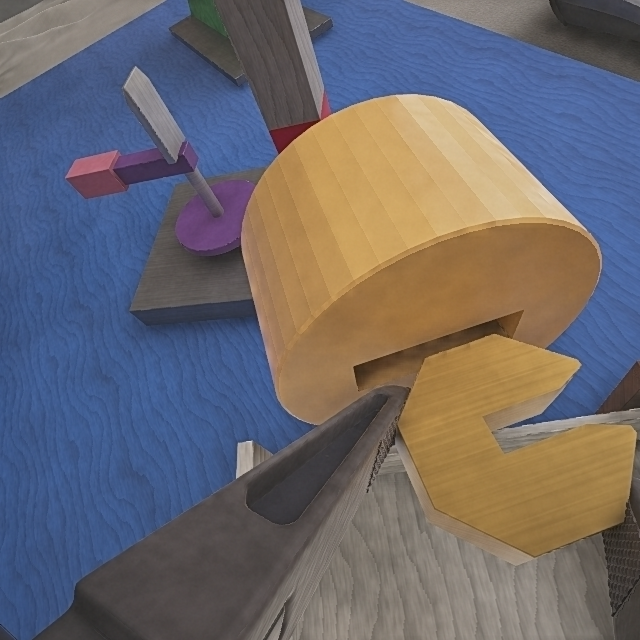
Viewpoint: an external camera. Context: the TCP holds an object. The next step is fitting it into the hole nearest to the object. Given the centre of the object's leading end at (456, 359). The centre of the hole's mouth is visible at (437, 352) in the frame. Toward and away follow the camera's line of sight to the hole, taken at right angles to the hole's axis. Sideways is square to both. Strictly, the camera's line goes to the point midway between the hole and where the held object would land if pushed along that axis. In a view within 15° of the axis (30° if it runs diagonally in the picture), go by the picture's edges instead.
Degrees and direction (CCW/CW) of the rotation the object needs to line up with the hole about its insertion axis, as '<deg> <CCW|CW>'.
1.9 CCW
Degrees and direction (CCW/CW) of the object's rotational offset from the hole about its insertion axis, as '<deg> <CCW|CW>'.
1.9 CW
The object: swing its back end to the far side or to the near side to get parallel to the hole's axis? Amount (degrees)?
Far side, 0.4°
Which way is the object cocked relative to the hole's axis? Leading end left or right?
Left
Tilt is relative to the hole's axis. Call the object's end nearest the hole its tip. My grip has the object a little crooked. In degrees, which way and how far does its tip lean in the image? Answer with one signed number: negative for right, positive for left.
1.9°
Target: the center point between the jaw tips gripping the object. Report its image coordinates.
(500, 448)
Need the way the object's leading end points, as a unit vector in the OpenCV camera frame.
[-0.30, -0.75, 0.59]
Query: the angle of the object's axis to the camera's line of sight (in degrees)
66.6°
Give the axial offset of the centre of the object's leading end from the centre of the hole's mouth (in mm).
4.4 mm
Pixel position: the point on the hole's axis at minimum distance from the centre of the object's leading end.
(444, 366)
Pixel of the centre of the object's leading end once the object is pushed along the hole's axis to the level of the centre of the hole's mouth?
(448, 345)
